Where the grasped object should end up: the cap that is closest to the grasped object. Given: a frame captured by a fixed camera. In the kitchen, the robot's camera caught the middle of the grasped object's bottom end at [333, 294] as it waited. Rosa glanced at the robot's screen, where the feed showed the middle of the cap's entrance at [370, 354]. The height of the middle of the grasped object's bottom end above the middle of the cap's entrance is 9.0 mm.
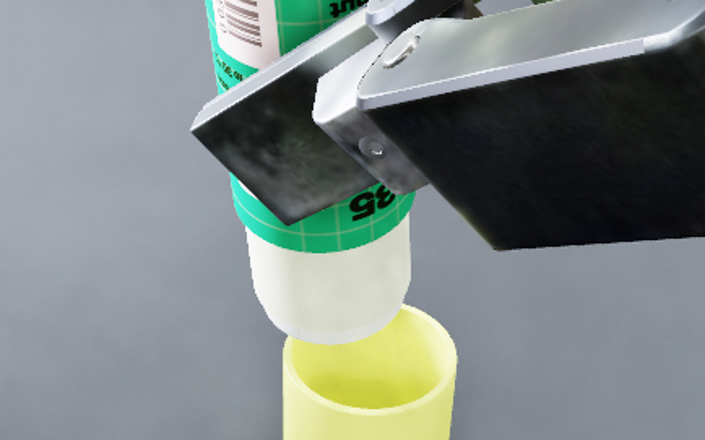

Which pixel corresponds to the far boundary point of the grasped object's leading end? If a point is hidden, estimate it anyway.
[335, 244]

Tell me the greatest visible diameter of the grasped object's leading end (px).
142 px

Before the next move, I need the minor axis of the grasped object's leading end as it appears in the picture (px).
102 px

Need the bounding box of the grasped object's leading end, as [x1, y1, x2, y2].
[262, 245, 405, 347]

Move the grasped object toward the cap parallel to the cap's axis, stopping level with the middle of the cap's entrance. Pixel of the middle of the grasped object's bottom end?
[332, 333]

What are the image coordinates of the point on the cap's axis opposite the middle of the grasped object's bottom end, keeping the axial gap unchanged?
[371, 315]

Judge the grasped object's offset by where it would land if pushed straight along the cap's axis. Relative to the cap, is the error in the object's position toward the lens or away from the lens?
Away from the lens

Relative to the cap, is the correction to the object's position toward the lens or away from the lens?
Toward the lens

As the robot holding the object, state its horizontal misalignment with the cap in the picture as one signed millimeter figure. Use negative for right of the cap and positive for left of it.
+6.7 mm

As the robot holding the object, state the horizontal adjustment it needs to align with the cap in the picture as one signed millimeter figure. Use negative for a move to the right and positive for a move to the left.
-6.7 mm

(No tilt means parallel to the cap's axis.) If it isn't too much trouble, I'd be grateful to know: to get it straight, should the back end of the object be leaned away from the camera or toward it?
Away

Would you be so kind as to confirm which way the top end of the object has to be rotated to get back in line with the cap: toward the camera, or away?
Away

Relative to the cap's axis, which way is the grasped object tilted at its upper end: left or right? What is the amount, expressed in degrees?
left, 4.4°
